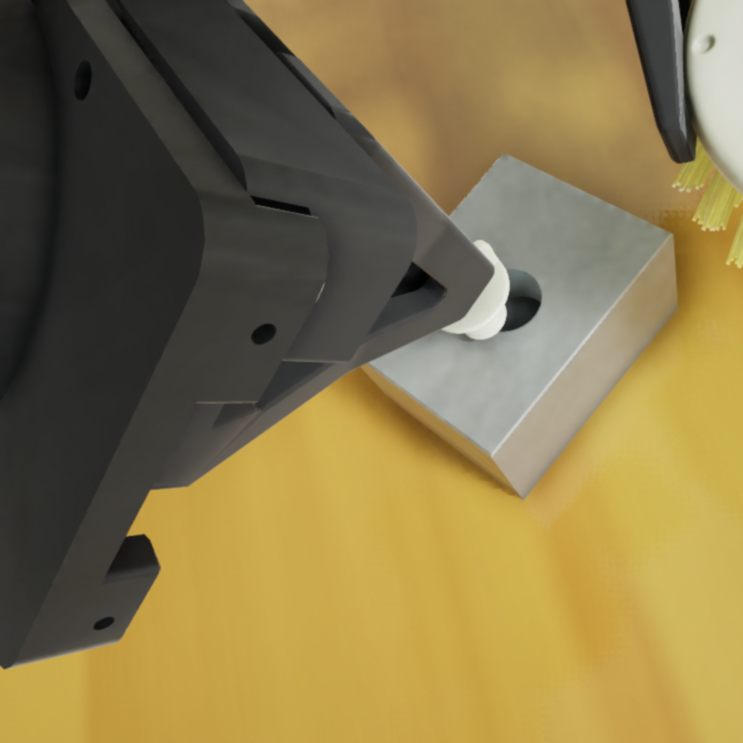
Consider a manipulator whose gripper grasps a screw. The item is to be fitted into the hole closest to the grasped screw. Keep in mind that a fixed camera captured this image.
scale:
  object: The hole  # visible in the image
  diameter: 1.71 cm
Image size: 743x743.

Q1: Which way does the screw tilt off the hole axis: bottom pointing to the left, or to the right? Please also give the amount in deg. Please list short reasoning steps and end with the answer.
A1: Bottom at [484, 318]
10 mm back along its center line: [471, 301]
If it were straight, that would be at [474, 299]
The difference has a component of 3.0 px to the left
At about 4.44 px/mm, that's 3.0 / 4.44 = 0.7 mm
Its tail end leans asin(0.7 / 10) = 4° that way, so its bottom points to the right
Answer: 4° right

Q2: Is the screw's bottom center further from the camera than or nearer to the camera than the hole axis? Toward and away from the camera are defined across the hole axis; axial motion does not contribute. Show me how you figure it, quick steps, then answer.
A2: Bottom at [484, 318], hole at [506, 299]
Gap along the axis ≈ 3.5 mm
Pushed straight in, it lands at [487, 325]
Its miss has a component of 15.1 px nearer to the camera
Scale that way ≈ 3.55 px/mm
Offset = 15.1 / 3.55 = 4.3 mm
Answer: Nearer
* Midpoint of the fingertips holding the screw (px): [467, 280]
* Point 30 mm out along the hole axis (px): [476, 232]
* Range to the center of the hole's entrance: 19.8 cm
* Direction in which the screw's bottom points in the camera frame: [0.41, 0.35, 0.84]
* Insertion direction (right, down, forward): [0.35, 0.40, 0.85]
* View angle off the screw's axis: 30°
